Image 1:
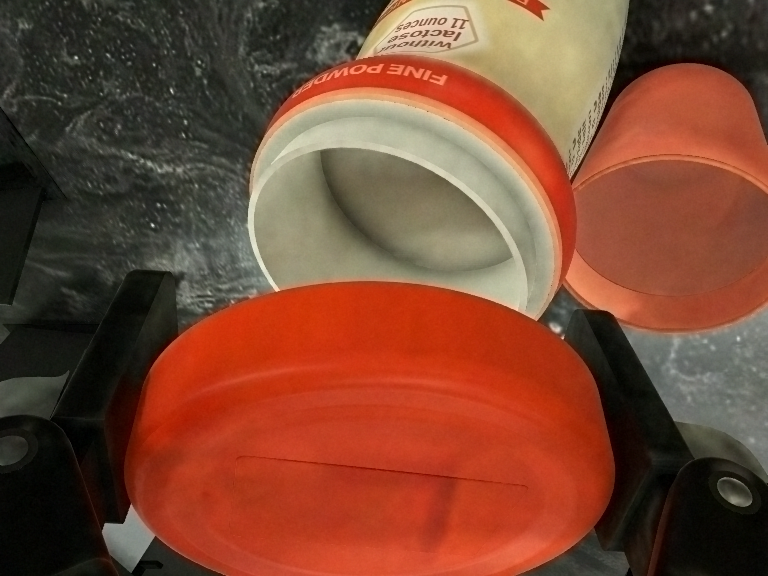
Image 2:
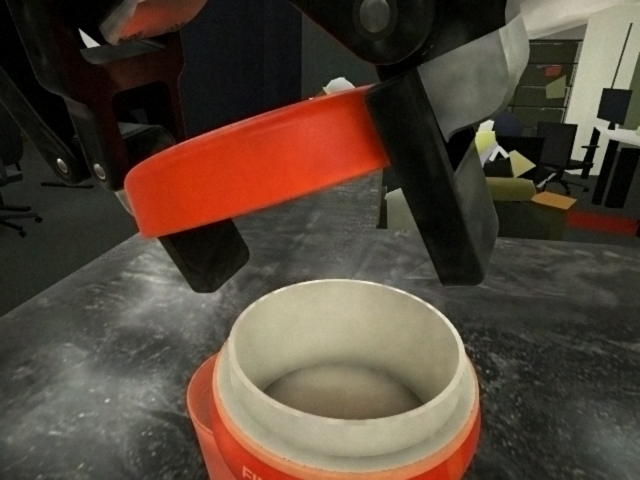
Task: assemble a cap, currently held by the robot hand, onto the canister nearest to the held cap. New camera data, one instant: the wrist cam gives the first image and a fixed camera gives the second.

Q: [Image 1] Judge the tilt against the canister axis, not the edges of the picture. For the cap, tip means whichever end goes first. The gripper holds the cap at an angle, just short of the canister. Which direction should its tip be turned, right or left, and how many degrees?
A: Right, 20 degrees

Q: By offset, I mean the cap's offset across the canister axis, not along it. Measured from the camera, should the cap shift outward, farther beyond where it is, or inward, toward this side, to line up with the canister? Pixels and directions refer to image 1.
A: Outward

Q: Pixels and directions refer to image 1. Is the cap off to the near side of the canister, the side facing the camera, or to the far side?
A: near
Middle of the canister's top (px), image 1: (379, 271)
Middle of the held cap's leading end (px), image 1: (370, 437)
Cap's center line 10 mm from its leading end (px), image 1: (370, 493)
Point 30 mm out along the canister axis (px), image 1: (321, 375)
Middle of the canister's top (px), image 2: (345, 332)
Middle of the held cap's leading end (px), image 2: (295, 187)
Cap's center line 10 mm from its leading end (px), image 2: (282, 147)
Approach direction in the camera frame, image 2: [-0.01, 0.93, 0.38]
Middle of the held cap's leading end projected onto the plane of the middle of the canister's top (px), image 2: (296, 323)
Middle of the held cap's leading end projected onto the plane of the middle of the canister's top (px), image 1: (442, 278)

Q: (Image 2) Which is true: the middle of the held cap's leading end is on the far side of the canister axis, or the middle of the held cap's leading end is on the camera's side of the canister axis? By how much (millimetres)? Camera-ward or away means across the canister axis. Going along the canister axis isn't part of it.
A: 4.0 mm to the far side

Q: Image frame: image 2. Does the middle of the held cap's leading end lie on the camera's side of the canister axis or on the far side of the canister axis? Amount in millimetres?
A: 4.0 mm to the far side
